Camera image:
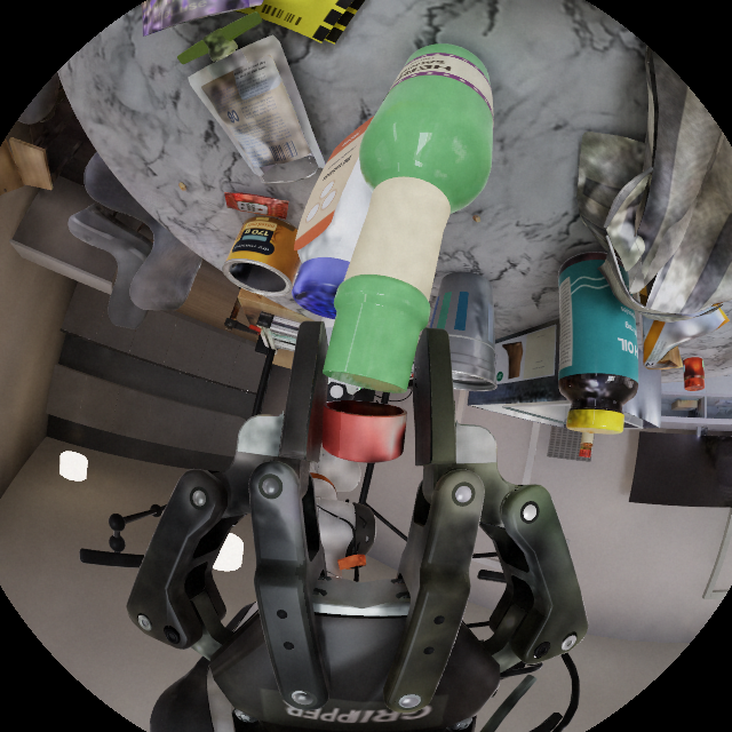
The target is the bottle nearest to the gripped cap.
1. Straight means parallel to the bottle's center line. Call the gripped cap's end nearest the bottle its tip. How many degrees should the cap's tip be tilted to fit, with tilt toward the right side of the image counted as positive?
7°
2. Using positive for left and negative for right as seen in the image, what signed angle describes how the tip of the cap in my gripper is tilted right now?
7°
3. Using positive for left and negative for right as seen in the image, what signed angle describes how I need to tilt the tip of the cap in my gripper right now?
-7°
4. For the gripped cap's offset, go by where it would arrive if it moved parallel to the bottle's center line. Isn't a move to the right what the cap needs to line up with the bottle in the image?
No
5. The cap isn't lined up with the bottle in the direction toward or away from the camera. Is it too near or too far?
Too far
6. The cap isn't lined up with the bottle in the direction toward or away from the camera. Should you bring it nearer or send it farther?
Nearer
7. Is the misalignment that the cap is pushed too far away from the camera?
Yes
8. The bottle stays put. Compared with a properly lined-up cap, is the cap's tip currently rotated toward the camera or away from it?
The tip is rotated 13° toward the camera.
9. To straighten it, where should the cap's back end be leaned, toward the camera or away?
It should be leaned toward the camera.
